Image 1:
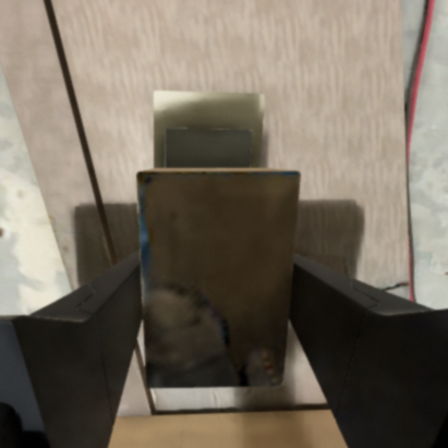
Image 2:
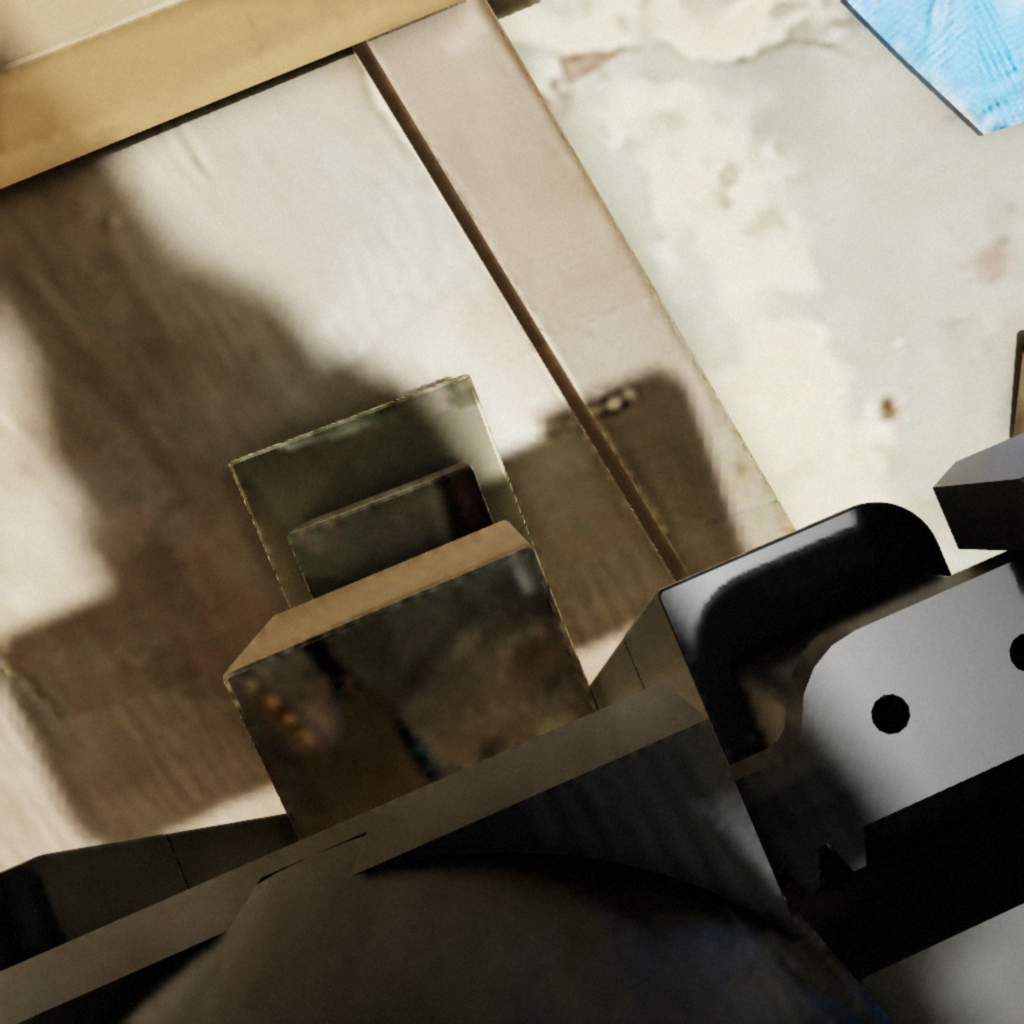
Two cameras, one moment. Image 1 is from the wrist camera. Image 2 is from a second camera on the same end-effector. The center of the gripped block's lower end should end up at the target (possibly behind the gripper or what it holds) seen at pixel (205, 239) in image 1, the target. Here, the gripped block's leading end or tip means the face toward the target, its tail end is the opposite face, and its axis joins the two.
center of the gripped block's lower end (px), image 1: (208,252)
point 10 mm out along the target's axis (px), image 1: (206,245)
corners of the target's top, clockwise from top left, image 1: (163,126), (254,128), (240,336), (163,335)
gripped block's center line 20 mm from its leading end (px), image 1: (212,269)
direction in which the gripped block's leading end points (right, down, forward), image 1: [-0.02, -0.21, 0.98]
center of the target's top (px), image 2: (471,728)
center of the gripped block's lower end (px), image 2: (465,739)
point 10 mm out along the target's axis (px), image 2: (474,747)
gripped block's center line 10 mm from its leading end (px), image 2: (467,760)
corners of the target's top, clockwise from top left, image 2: (282,533), (472,461), (639,902), (469,975)
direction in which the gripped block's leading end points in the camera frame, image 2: [-0.11, -0.10, 0.99]
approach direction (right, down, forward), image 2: [-0.12, -0.11, 0.99]
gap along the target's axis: 11.3 mm
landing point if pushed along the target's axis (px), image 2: (462,719)
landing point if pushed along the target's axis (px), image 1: (207,245)
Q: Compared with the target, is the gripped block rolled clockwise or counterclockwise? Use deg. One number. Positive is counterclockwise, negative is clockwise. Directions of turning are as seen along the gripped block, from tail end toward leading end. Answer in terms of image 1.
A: 1
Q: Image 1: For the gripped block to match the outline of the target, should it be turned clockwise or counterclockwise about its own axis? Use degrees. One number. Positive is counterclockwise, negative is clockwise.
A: -1
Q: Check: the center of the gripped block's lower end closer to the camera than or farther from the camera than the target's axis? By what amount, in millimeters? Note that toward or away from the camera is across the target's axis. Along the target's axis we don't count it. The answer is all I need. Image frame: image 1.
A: 3.0 mm farther
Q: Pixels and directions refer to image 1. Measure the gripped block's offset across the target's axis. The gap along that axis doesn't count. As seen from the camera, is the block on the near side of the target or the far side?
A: far
